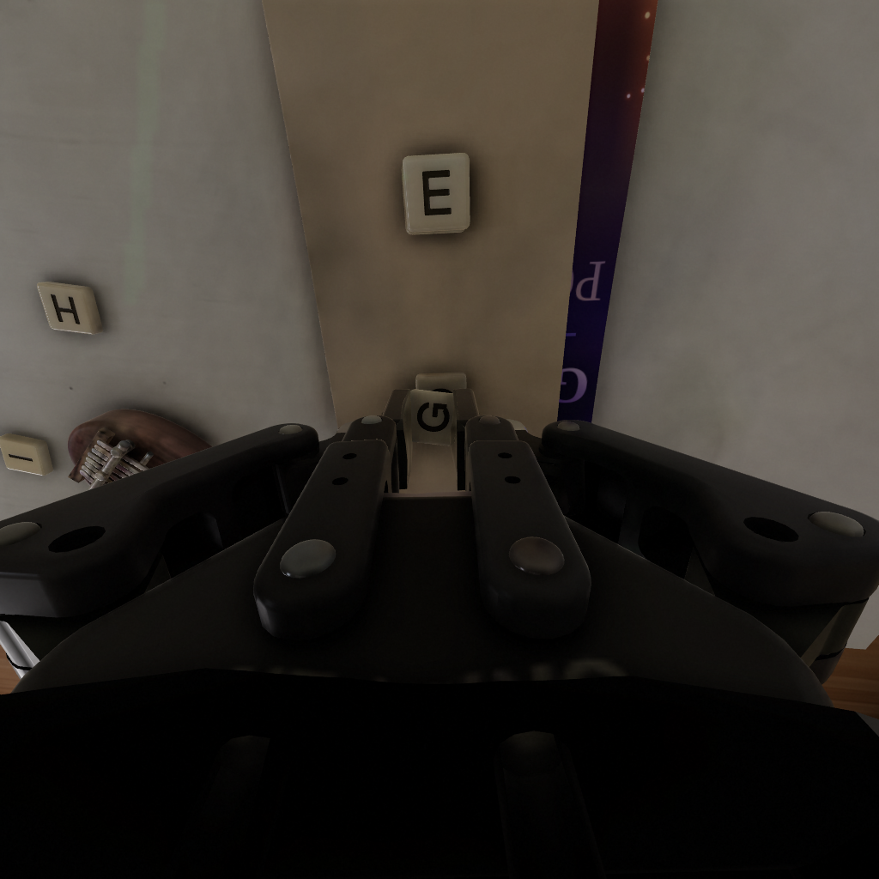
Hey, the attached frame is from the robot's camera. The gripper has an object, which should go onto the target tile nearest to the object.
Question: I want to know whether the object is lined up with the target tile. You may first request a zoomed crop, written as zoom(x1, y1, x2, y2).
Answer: zoom(370, 340, 480, 450)
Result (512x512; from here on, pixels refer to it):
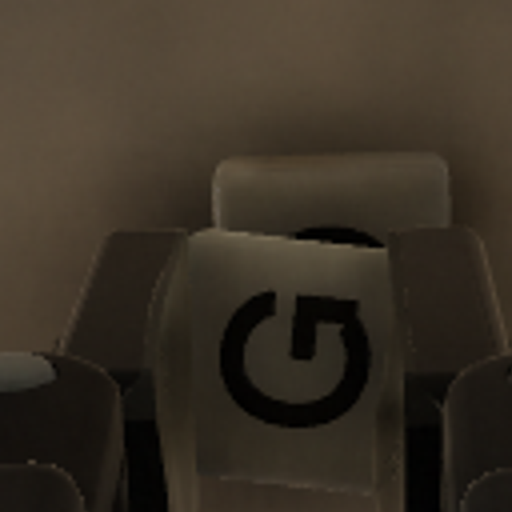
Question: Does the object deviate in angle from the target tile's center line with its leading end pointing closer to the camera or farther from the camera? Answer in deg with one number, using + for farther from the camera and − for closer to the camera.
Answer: 19
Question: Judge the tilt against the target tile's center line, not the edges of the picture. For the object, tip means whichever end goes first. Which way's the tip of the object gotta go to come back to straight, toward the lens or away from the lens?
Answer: Toward
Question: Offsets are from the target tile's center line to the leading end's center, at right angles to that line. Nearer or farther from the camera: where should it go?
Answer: nearer
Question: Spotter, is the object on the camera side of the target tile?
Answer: No
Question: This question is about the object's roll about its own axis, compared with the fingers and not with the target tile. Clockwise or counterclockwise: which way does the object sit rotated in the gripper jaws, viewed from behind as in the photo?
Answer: Clockwise
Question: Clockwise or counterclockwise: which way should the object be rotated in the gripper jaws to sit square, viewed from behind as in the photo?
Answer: Counterclockwise
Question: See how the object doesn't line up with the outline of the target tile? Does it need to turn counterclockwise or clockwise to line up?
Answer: counterclockwise
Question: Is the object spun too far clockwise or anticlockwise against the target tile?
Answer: clockwise
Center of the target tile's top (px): (333, 281)
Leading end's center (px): (296, 360)
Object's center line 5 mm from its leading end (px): (295, 365)
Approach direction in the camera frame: [0.02, -0.45, 0.89]
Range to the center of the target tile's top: 15.1 cm
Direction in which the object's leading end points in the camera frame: [0.00, -0.14, 0.99]
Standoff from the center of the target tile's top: 6 mm
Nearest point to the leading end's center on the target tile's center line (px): (332, 308)
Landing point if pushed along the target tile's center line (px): (298, 332)
